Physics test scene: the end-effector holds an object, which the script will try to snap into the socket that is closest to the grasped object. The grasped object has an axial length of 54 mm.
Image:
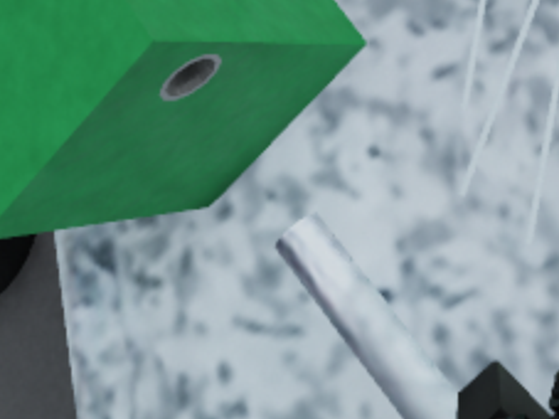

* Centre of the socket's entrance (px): [190, 77]
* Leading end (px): [296, 231]
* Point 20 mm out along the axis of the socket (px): [259, 179]
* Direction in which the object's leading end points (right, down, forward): [-0.59, -0.68, 0.43]
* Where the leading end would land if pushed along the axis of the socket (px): [185, 66]
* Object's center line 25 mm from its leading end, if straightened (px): [400, 384]
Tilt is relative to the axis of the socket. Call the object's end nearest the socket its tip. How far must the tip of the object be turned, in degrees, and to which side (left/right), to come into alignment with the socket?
3 degrees, right
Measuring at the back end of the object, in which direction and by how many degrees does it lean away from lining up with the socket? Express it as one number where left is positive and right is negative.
-3°
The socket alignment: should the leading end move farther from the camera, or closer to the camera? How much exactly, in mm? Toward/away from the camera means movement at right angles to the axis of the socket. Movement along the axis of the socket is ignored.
Farther, 4 mm
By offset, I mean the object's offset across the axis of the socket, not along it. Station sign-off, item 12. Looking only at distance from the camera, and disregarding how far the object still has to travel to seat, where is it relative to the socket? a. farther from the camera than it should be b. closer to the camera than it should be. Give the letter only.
b
